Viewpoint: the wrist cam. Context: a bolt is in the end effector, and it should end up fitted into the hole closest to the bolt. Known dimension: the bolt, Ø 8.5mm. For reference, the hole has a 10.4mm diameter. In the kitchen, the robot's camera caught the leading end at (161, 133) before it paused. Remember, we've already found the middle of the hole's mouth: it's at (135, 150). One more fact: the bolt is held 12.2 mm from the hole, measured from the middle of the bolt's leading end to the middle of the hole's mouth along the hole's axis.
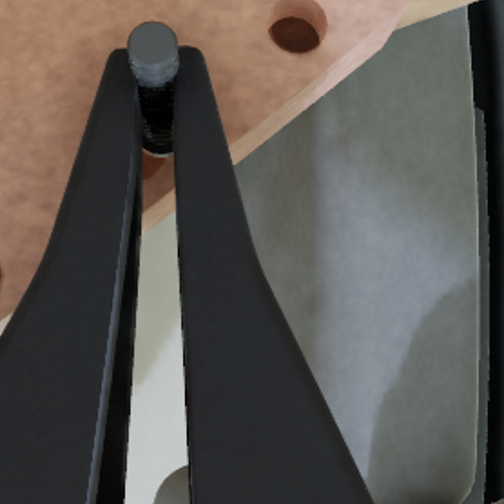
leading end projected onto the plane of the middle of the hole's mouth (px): (167, 143)
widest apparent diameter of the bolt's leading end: 55 px
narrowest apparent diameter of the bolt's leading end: 53 px
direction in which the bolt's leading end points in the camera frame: [0.09, 0.28, 0.96]
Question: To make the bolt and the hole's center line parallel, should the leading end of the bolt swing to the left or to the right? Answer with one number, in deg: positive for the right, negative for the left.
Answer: 3
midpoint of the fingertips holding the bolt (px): (157, 64)
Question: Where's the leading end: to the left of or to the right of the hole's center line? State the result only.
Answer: right
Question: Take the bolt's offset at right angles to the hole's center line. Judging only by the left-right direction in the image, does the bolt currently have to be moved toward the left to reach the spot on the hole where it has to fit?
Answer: Yes
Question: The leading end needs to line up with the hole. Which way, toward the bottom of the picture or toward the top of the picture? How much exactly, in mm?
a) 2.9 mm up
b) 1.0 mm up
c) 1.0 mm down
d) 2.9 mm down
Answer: c
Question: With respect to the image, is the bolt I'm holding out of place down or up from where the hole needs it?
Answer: up
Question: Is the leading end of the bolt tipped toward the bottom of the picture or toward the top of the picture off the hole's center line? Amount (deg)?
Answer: down, 6°
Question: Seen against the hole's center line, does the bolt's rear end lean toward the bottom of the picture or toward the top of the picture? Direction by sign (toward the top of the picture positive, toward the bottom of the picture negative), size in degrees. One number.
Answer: 6
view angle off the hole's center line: 9°
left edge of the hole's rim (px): (104, 150)
